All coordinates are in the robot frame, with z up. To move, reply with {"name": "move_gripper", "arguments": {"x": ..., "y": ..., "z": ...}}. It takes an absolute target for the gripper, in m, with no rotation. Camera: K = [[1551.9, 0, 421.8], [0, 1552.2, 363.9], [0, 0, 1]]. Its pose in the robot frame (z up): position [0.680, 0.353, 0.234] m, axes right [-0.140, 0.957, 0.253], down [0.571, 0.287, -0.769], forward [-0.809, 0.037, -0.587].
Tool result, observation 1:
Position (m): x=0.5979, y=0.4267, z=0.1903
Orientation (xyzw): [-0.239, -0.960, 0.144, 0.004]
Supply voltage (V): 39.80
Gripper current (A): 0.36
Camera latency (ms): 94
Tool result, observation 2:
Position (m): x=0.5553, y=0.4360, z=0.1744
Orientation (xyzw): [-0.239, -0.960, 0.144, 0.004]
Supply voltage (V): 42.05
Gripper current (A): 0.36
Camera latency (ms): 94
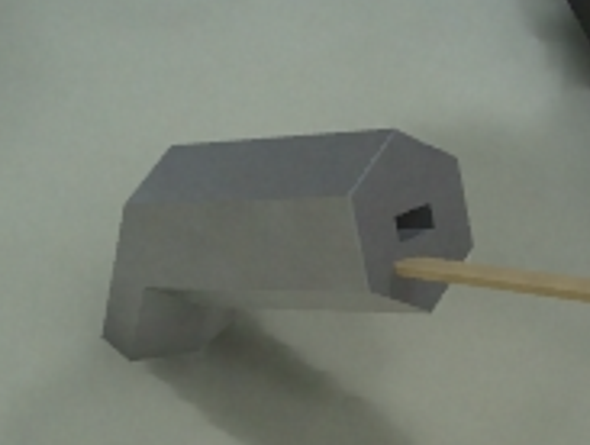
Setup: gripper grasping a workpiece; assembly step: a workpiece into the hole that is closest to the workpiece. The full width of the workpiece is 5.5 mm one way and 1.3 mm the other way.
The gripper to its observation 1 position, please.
{"name": "move_gripper", "arguments": {"x": 0.5979, "y": 0.4267, "z": 0.1903}}

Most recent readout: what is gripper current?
0.36 A
